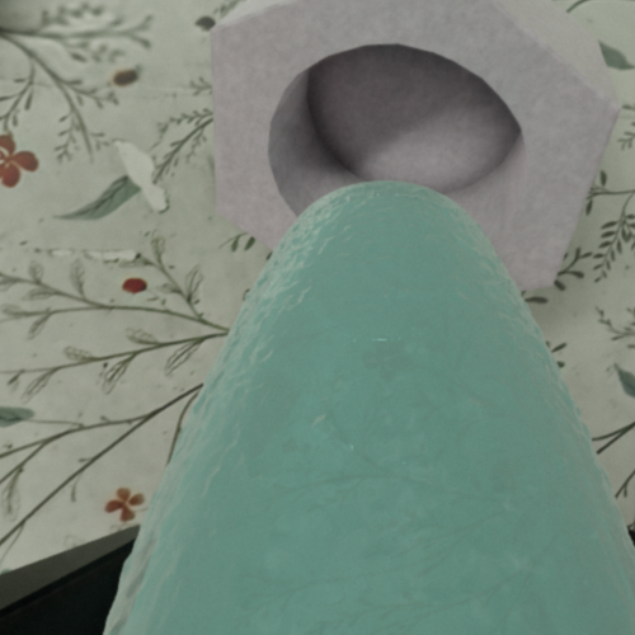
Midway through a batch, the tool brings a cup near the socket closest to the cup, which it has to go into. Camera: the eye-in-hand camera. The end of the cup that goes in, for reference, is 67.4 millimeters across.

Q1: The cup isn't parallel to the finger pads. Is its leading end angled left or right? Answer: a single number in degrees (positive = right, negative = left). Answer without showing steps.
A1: 0

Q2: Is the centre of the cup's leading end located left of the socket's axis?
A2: no

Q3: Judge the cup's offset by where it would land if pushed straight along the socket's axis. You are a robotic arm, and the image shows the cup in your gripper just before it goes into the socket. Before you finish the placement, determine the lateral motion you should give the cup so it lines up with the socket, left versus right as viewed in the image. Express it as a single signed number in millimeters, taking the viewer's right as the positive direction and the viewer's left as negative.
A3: -4 mm

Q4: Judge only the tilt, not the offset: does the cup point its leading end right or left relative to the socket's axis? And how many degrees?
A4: left, 10 deg

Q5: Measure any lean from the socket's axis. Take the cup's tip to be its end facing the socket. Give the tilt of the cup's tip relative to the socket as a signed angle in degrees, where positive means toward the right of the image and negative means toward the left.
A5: -10°
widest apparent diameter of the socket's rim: 263 px
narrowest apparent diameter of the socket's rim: 217 px

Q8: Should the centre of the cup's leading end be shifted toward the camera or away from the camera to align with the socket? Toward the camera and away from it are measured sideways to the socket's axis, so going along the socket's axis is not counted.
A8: toward

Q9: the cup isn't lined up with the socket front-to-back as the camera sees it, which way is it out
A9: back, away from the camera
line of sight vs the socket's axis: 34 deg
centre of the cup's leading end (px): (384,260)
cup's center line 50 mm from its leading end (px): (384,444)
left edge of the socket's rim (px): (268,132)
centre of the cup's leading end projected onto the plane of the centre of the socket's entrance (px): (394,222)
